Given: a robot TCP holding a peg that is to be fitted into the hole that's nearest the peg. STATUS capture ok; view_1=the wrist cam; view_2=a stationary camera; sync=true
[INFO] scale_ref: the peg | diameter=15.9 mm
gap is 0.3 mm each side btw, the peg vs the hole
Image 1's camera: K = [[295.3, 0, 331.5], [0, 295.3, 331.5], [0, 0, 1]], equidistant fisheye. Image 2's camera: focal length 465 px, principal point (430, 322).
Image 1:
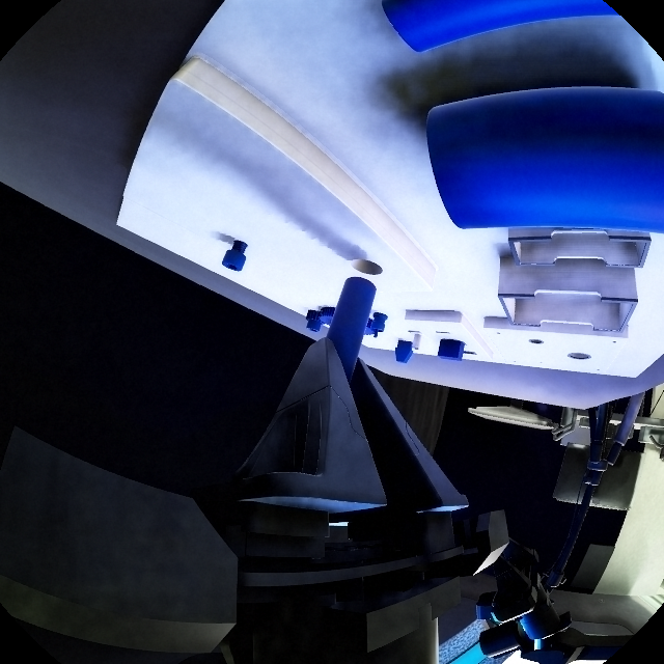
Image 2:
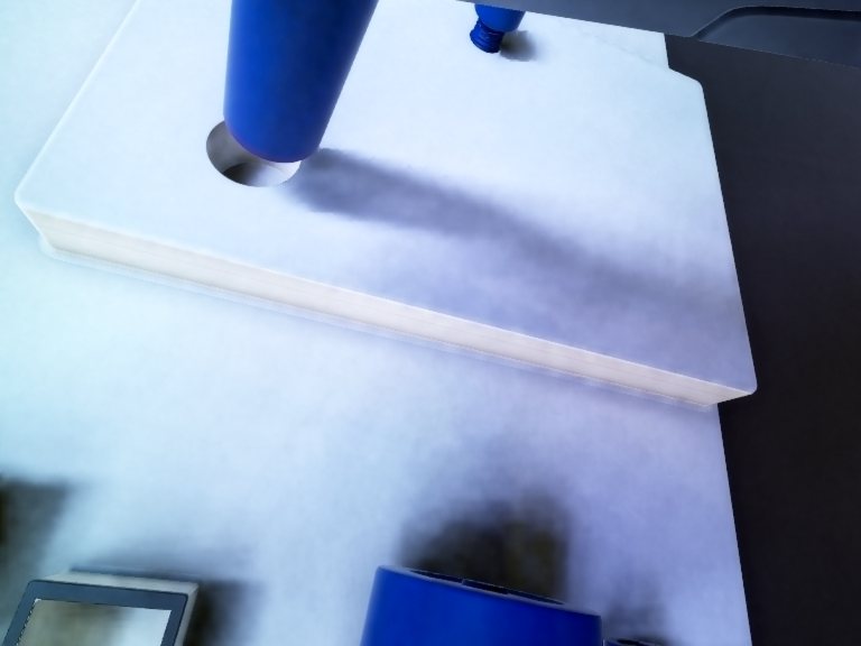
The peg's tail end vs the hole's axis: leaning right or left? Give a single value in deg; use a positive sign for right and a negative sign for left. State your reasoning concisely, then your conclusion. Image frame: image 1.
Leading end at (360, 285)
30 mm back along its center line: (343, 341)
If it were straight, that would be at (344, 345)
The difference has a component of 2.1 px left
At about 2.23 px/mm, that's 2.1 / 2.23 = 0.9 mm
Its tail end leans asin(0.9 / 30) = 2° that way, so its leading end points right
Answer: -2

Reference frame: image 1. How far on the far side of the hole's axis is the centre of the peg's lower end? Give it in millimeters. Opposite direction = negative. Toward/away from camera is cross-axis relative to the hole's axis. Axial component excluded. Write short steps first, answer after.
Image 1: leading end at (360, 285), hole at (366, 267)
Image 2: leading end at (274, 121), hole at (255, 149)
Let g be the gap along the axis, d the offset away from image 1's camera, and s the offset to the right in image 1
s ≈ -0.4 mm
In image 1 it looks 9.2 mm out along the axis: 0.91 g + 0.41 d = 9.2
In image 2 it looks 3.2 mm across the axis (right is positive): -0.51 d - 0.86 s = 3.2
Solving: g = 12.6 mm, d = -5.6 mm
Answer: -5.6

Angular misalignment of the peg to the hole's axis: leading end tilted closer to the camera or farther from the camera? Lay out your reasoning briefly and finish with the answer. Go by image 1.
If it were straight, the peg would be seen about 70° from end-on
It's seen about 59° from end-on
Its tail end leans 70 - 59 = 11° closer to the camera, so its leading end points farther from the camera
Answer: Farther
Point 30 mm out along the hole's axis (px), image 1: (351, 322)
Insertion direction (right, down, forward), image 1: [0.27, -0.95, 0.18]
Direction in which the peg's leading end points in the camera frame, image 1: [0.29, -0.89, 0.36]
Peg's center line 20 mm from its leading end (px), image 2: (297, 27)
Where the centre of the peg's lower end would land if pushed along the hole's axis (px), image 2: (273, 170)
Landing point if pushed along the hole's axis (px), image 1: (366, 262)

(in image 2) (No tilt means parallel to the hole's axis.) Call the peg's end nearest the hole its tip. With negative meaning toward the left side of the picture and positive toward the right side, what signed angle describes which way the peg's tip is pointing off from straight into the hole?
-7°

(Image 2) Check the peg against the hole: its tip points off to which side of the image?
Left
